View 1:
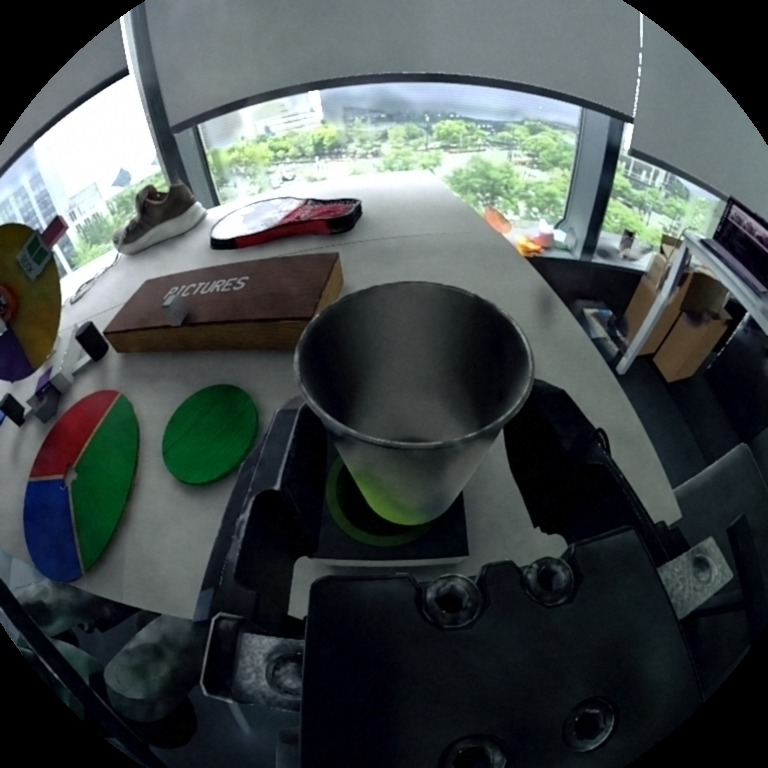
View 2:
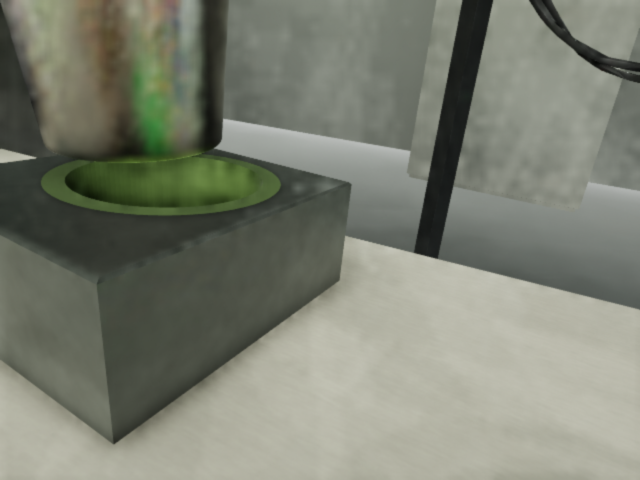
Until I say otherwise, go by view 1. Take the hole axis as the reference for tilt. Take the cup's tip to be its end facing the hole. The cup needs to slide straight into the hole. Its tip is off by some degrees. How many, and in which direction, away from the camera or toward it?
3 degrees, toward the camera.

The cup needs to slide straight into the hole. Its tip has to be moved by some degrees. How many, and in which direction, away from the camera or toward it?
3 degrees, away from the camera.

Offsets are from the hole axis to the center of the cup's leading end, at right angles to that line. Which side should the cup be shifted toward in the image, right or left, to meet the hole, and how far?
Left, 11.5 mm
